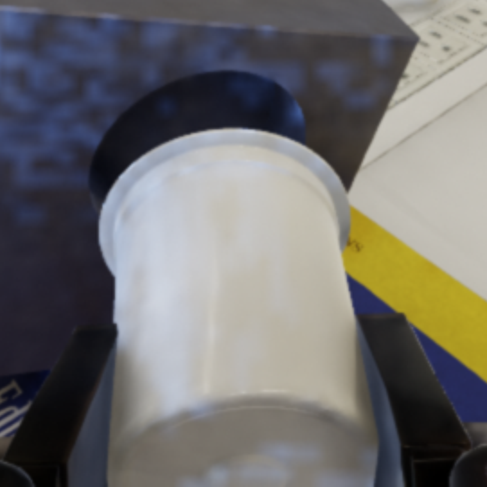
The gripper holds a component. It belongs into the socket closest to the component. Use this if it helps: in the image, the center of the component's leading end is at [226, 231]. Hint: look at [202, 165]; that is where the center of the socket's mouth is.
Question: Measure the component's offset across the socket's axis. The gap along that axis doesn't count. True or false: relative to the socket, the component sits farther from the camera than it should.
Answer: False

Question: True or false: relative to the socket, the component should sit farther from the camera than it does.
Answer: True

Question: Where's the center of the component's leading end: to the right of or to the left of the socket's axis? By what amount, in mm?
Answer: left, 0.9 mm

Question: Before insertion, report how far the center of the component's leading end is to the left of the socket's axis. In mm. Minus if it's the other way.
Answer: 0.9

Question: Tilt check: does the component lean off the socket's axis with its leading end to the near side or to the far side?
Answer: far side

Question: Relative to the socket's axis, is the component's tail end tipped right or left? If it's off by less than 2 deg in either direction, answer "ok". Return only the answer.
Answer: left

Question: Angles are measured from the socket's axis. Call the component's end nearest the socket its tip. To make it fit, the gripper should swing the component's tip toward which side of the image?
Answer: Left

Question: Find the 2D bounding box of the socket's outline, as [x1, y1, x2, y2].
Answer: [88, 70, 305, 246]

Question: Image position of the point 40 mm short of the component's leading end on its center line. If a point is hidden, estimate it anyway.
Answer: [242, 435]

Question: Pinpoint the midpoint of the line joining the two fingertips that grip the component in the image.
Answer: [240, 374]

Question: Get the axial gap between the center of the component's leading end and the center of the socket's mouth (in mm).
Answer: 22.1 mm

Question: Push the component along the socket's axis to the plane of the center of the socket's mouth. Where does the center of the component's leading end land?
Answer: [193, 155]

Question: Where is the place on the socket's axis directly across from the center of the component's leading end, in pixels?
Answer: [235, 241]
